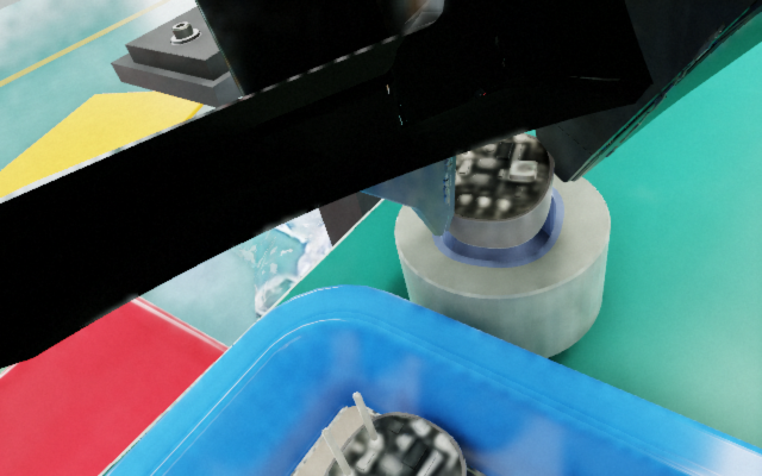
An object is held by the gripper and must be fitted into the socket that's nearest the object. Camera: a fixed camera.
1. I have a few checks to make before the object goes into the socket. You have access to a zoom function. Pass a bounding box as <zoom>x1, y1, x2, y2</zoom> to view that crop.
<zoom>400, 120, 630, 350</zoom>
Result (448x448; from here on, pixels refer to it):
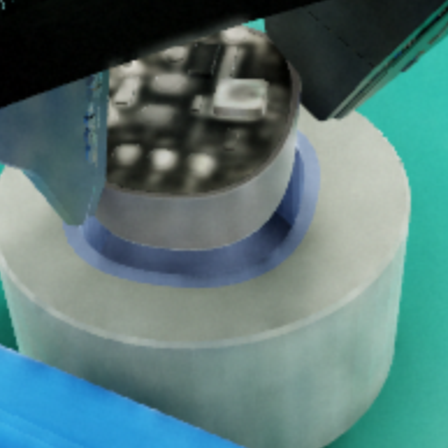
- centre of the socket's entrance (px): (189, 188)
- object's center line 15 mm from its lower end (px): (177, 72)
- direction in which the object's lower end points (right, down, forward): [0.25, 0.62, 0.75]
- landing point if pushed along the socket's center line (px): (191, 191)
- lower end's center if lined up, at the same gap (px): (187, 162)
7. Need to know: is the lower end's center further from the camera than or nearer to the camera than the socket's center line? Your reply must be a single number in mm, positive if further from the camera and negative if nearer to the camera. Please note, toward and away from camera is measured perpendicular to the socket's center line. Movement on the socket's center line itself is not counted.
-1
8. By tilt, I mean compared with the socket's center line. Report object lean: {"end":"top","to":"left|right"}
{"end":"top","to":"left"}
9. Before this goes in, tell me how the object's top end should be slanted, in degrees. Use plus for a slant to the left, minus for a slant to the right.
-2.2°
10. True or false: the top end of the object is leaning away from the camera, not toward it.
False
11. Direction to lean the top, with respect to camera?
Away from the camera.
